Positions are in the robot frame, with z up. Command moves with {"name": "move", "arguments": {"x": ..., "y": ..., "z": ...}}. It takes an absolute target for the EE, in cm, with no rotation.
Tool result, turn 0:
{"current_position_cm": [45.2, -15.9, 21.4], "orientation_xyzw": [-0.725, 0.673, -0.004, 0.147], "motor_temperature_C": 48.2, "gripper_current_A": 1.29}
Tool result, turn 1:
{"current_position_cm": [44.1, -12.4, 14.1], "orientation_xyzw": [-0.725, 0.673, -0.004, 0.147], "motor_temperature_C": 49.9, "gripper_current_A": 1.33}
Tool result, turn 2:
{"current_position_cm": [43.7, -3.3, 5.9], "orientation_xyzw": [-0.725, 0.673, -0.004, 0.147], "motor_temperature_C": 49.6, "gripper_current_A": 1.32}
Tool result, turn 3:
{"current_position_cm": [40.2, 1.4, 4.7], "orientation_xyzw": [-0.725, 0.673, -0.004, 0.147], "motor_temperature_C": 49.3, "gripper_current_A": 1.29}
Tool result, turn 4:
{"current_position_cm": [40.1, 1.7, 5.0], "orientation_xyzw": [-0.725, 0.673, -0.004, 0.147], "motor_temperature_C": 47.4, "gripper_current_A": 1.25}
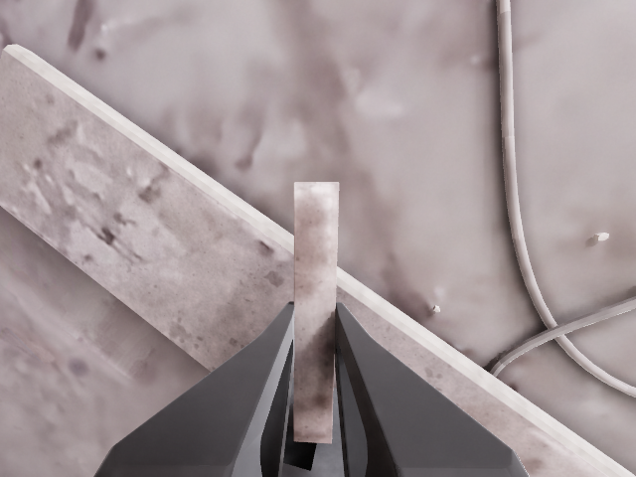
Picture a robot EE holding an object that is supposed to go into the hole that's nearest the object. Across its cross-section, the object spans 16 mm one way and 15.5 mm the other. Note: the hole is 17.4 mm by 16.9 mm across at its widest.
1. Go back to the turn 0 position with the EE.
{"name": "move", "arguments": {"x": 45.2, "y": -15.9, "z": 21.4}}
